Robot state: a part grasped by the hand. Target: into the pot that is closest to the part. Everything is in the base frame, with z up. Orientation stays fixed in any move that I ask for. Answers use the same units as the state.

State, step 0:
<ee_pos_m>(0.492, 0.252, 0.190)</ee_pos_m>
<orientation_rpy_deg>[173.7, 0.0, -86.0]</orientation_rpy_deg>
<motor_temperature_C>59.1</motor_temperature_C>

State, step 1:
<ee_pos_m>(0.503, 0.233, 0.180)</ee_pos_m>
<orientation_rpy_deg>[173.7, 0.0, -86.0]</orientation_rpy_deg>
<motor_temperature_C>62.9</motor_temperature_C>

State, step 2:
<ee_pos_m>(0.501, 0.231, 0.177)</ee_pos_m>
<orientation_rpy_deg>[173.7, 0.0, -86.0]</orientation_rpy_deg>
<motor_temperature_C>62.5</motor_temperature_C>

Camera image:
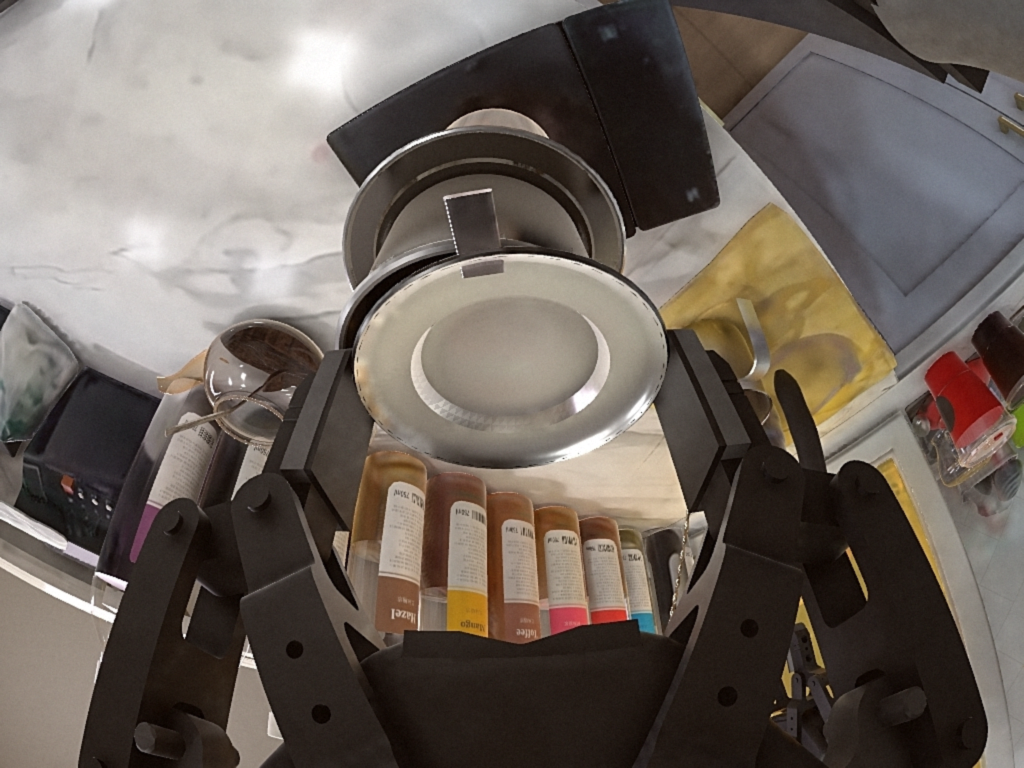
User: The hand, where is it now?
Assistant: (0.501, 0.231, 0.177)
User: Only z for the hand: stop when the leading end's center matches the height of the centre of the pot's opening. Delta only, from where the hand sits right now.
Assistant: (0.000, 0.000, -0.001)
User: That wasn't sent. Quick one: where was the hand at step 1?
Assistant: (0.503, 0.233, 0.180)
